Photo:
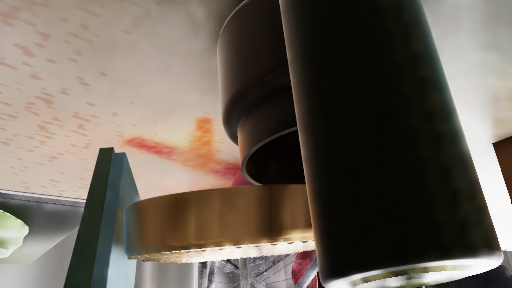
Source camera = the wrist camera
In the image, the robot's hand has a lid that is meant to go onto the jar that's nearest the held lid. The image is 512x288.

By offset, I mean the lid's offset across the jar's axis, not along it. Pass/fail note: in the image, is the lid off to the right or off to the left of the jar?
Off to the left
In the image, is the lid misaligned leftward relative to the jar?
Yes
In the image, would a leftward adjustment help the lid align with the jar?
No
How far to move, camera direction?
3.1 mm toward the camera.
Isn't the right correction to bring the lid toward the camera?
Yes
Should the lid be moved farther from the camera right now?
No
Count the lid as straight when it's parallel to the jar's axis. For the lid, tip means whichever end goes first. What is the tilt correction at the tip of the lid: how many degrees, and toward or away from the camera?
12° away from the camera
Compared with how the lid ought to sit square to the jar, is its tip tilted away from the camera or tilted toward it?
Toward it
